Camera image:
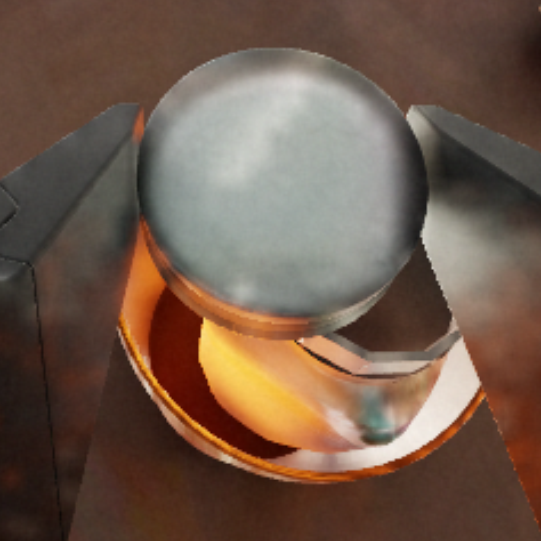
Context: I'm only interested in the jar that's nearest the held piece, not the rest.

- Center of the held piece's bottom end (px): (273, 200)
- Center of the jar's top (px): (379, 245)
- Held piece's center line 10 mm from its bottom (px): (280, 173)
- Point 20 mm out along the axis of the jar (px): (422, 194)
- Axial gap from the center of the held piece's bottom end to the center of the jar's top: 4.2 mm
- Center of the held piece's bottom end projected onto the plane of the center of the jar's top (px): (269, 210)
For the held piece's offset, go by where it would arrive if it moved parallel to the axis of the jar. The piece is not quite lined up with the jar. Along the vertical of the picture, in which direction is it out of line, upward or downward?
Upward
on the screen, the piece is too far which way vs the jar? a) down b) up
b
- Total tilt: 4 degrees
